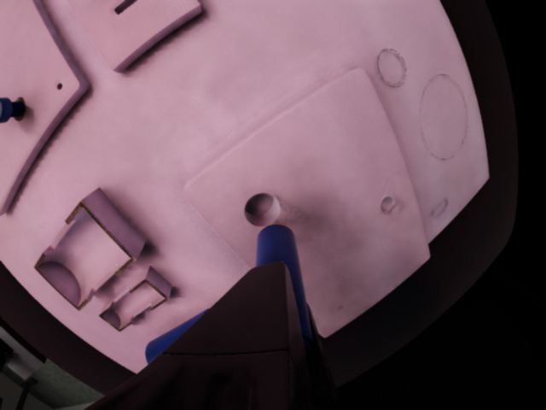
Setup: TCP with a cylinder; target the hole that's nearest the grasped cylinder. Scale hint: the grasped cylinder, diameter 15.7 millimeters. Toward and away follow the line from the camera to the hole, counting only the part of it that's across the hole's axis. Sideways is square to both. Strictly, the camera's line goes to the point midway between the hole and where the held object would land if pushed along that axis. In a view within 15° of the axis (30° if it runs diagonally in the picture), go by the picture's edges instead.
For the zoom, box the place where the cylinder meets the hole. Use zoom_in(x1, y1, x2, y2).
zoom_in(200, 150, 310, 260)
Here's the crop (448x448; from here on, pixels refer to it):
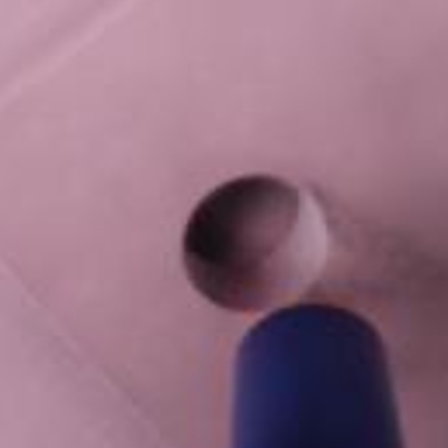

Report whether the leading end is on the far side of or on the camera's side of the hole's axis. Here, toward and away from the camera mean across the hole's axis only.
far side

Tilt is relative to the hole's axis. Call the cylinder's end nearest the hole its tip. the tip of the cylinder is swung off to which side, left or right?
right

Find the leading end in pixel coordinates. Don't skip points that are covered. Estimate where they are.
(311, 368)

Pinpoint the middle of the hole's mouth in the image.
(255, 245)

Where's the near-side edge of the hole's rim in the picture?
(225, 183)

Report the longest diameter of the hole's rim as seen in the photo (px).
145 px

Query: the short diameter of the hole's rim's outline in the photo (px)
131 px

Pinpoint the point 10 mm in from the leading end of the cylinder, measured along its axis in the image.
(315, 431)

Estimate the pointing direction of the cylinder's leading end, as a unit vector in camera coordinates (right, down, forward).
[-0.02, -0.45, 0.90]

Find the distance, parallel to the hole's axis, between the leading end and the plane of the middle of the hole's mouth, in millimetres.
20.9 mm

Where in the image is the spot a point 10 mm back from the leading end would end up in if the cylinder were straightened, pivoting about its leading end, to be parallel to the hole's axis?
(337, 421)

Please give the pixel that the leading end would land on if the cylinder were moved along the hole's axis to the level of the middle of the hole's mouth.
(271, 283)

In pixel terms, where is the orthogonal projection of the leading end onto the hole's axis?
(293, 326)

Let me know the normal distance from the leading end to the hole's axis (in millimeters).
5.2 mm
